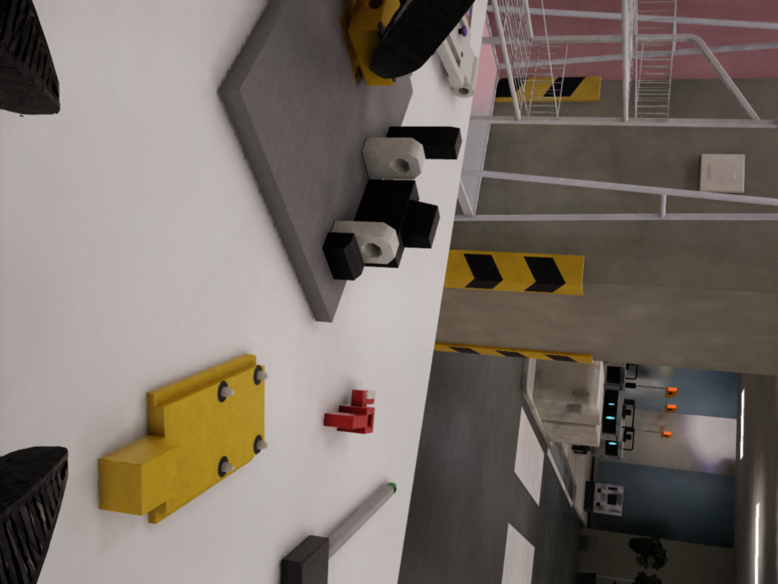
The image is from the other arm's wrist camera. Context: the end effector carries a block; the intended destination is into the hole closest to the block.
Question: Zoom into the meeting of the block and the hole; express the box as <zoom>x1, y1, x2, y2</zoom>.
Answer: <zoom>300, 0, 440, 140</zoom>
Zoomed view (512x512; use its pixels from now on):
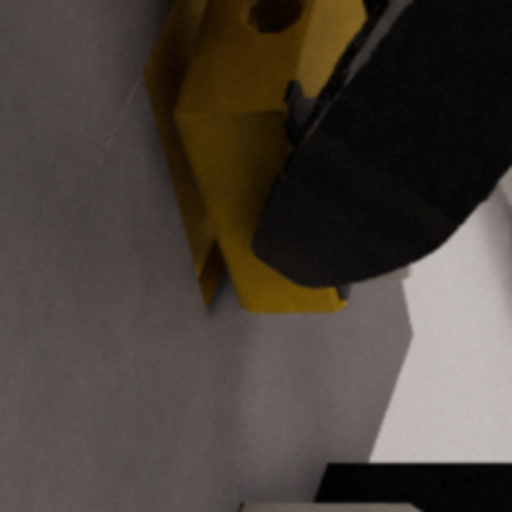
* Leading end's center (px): (235, 117)
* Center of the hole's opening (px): (214, 115)
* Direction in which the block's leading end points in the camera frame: [-0.95, -0.06, 0.29]
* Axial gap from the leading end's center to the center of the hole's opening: 0.3 cm
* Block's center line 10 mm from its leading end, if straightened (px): (291, 115)
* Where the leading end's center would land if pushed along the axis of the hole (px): (216, 117)

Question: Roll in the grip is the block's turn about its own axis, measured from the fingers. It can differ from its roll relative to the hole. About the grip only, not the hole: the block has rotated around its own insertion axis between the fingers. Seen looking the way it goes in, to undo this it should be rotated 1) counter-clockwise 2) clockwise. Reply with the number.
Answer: 2

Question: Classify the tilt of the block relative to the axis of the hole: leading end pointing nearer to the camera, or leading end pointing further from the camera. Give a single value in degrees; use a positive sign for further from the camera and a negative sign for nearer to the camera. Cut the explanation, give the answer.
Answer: 0

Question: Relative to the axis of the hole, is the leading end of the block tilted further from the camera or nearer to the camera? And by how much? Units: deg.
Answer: 0°

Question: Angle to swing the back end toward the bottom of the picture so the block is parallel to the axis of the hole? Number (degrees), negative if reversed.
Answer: 0

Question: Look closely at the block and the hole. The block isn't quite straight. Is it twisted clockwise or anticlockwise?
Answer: anticlockwise

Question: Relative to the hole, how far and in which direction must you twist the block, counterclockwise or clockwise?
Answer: Twist it 11° clockwise.

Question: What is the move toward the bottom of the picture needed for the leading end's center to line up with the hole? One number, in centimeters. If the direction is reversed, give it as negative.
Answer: 0.0
